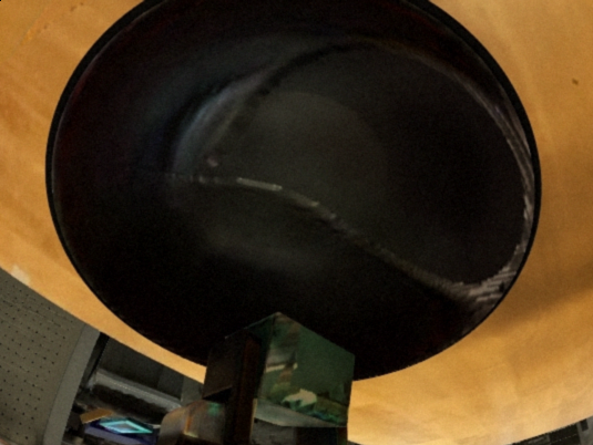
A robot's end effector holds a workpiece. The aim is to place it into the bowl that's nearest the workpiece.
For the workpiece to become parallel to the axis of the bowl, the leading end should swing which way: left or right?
Left
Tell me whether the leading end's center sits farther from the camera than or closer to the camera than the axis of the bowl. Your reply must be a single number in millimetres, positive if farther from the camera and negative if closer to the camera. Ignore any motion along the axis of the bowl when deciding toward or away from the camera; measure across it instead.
33.5
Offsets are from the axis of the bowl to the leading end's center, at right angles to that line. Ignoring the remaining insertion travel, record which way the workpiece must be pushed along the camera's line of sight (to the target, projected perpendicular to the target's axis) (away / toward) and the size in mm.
Toward, 33.5 mm
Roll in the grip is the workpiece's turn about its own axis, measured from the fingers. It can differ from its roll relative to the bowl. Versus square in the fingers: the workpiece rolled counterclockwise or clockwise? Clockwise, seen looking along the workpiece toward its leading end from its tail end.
Counterclockwise
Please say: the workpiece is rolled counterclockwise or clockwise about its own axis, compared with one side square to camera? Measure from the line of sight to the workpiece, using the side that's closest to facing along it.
Clockwise
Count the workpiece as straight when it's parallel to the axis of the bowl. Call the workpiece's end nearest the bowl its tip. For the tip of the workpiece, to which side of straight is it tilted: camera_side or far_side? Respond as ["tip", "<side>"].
["tip", "camera_side"]
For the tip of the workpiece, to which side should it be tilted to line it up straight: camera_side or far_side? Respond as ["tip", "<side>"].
["tip", "far_side"]
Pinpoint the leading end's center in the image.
x=286, y=344
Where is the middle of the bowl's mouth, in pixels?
x=276, y=271
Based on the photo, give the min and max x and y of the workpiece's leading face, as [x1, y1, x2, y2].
[223, 309, 356, 368]
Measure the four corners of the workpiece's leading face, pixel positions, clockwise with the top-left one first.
x=223, y=335, x=278, y=309, x=356, y=354, x=292, y=368
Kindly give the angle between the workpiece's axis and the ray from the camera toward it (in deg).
68°
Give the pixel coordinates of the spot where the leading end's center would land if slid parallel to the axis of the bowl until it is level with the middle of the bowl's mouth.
x=288, y=331
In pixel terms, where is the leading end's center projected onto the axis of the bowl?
x=273, y=285
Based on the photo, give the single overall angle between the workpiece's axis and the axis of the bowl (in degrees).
11°
